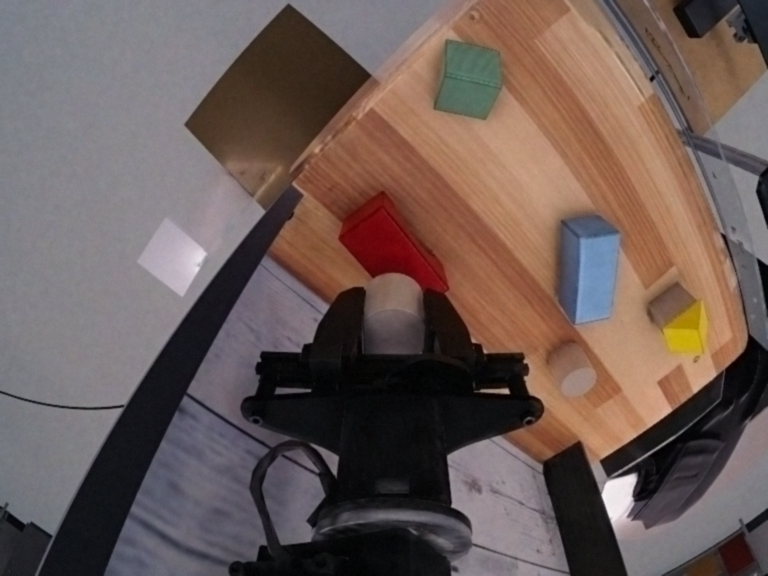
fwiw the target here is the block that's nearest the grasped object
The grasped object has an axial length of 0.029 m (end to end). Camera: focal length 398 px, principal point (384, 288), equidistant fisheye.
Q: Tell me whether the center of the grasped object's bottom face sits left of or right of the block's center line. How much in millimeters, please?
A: left, 1.8 mm

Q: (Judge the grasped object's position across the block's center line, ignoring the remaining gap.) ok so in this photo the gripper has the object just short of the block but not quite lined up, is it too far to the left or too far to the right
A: too far to the left

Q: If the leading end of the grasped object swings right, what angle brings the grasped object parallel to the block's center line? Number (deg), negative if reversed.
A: 0

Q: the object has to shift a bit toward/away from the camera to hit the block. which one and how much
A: toward, 3.4 mm
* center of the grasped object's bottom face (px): (392, 299)
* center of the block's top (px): (395, 265)
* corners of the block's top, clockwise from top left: (336, 239), (382, 205), (450, 290), (406, 318)
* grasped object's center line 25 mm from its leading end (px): (392, 331)
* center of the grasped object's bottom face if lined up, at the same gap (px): (396, 292)
